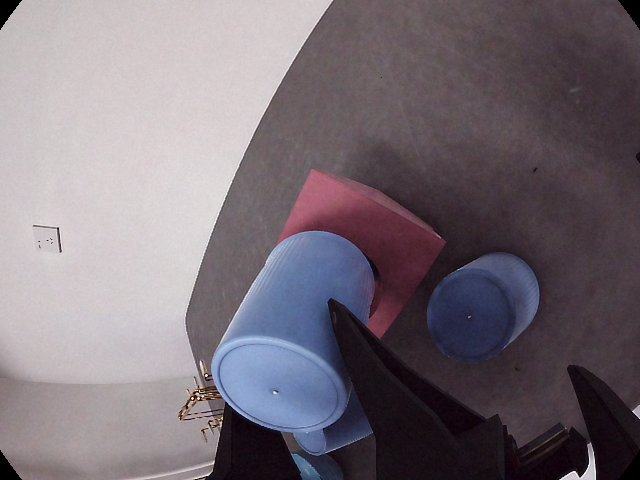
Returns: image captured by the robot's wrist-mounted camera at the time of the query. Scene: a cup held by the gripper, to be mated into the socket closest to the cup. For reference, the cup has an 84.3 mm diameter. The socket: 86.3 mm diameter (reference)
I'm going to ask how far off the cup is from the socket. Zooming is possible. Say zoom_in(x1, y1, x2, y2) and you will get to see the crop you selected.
zoom_in(190, 140, 510, 460)
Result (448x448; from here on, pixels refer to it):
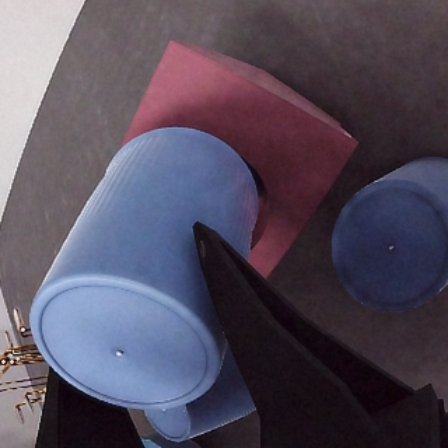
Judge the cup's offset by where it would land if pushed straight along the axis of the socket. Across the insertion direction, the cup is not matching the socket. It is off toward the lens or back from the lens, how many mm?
Toward the lens, 13.4 mm.
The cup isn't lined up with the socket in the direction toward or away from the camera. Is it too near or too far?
Too near
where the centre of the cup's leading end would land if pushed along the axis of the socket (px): (186, 185)
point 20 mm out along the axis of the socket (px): (194, 225)
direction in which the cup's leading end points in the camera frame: [0.15, -0.24, 0.96]
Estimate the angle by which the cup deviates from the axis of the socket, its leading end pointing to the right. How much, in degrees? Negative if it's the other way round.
-1
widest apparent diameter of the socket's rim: 139 px
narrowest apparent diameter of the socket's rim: 124 px
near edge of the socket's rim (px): (220, 146)
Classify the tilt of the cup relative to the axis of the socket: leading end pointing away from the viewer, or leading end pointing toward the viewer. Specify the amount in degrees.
1° away
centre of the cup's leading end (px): (178, 204)
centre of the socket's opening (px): (198, 210)
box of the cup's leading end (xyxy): [103, 126, 258, 270]
